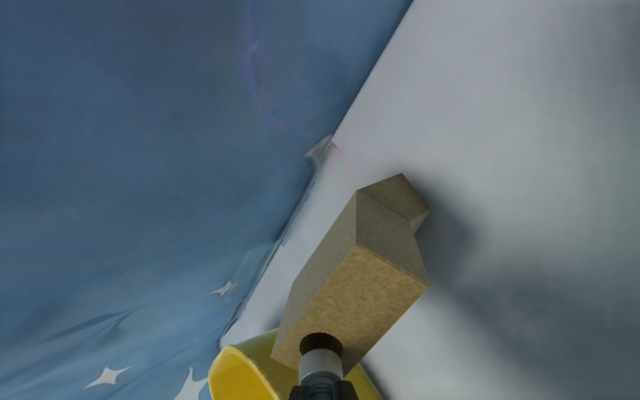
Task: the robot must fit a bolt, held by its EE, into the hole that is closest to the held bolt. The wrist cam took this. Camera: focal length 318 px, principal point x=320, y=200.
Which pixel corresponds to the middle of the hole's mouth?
x=321, y=349
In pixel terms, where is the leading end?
x=320, y=362
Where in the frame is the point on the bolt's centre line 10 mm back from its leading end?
x=321, y=393
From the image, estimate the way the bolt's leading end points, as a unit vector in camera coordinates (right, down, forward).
[-0.04, -0.39, 0.92]
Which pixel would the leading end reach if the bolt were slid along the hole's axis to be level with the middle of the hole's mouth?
x=321, y=356
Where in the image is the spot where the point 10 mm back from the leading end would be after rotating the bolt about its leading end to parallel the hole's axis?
x=316, y=393
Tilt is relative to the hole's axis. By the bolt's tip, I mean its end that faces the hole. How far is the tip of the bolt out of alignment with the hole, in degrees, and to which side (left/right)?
8 degrees, left
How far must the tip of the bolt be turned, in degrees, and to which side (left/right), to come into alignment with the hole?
8 degrees, right
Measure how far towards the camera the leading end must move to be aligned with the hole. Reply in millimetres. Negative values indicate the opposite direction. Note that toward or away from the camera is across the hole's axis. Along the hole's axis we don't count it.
3
